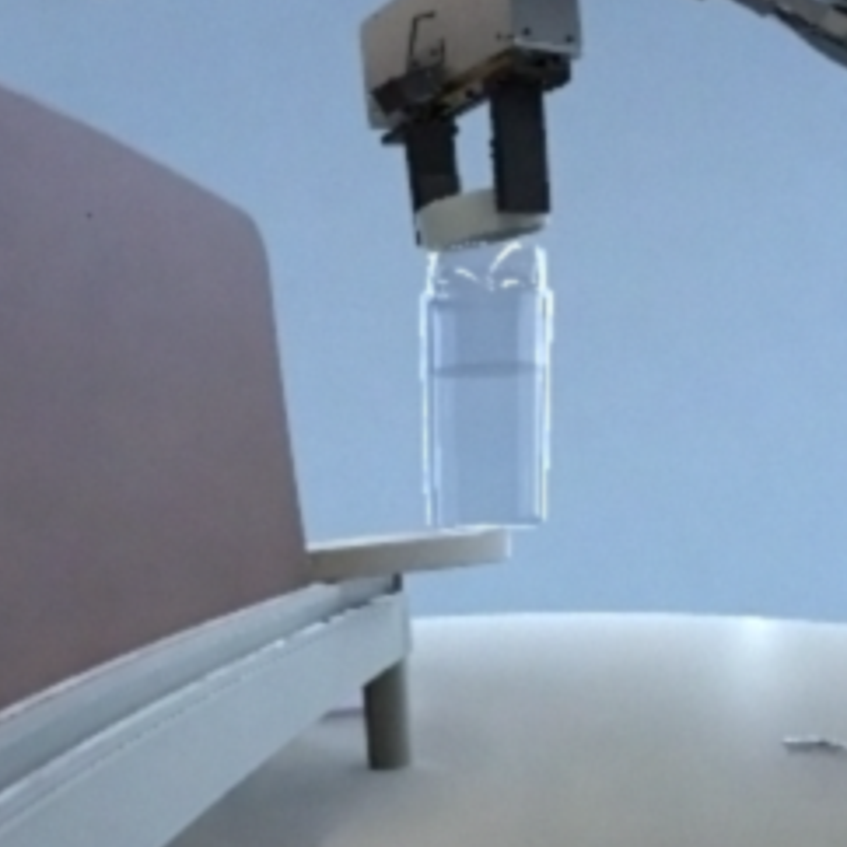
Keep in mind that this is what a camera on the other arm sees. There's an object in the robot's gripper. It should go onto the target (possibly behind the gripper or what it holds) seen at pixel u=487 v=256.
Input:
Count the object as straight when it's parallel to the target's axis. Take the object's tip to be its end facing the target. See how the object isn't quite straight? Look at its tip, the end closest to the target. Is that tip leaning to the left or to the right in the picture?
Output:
Right
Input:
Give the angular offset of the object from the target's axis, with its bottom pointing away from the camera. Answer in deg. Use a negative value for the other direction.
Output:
9
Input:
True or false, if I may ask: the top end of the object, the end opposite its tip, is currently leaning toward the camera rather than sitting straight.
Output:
True
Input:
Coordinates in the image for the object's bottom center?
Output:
[487, 239]
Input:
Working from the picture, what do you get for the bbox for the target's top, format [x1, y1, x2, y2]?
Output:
[427, 242, 546, 268]
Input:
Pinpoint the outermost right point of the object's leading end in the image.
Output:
[549, 226]
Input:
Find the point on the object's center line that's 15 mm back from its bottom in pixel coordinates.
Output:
[481, 216]
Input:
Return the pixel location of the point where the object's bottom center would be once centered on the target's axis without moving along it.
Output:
[487, 238]
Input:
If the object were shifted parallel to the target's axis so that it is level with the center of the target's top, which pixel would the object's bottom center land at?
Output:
[486, 256]
